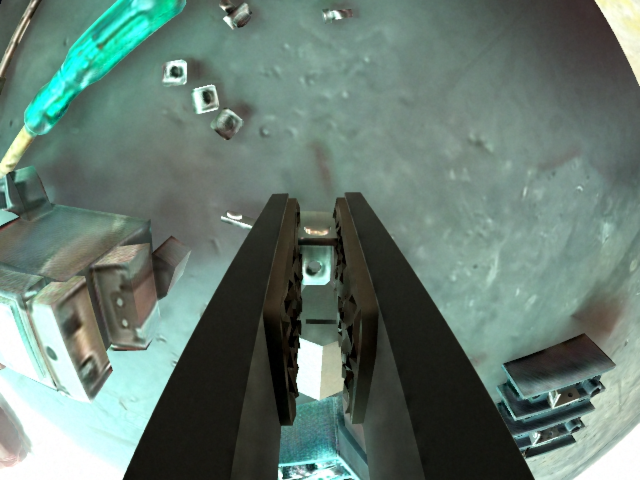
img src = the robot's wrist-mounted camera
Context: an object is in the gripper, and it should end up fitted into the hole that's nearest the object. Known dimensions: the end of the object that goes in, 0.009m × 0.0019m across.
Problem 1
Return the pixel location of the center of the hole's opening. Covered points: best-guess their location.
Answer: [321, 321]
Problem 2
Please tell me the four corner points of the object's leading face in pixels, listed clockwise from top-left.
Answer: [298, 280], [329, 281], [329, 284], [298, 284]
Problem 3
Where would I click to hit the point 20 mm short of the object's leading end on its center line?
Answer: [316, 220]
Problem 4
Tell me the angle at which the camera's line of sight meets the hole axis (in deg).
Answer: 55°
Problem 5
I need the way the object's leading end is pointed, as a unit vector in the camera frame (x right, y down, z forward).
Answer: [-0.04, 0.88, 0.47]
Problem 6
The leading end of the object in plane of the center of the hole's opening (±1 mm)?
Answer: No
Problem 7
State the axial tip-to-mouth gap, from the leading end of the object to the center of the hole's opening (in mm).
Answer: 14.0 mm
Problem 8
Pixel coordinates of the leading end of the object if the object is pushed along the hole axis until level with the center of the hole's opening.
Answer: [312, 322]
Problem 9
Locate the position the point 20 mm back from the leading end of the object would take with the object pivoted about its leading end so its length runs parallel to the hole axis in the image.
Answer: [316, 216]
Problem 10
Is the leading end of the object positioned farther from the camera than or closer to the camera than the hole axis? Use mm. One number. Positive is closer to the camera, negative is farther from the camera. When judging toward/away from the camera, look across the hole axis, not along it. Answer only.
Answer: 0.4
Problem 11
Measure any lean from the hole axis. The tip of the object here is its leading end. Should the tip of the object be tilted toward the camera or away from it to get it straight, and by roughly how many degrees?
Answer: Toward the camera, 8°
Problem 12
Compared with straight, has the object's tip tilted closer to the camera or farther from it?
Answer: Farther from the camera.
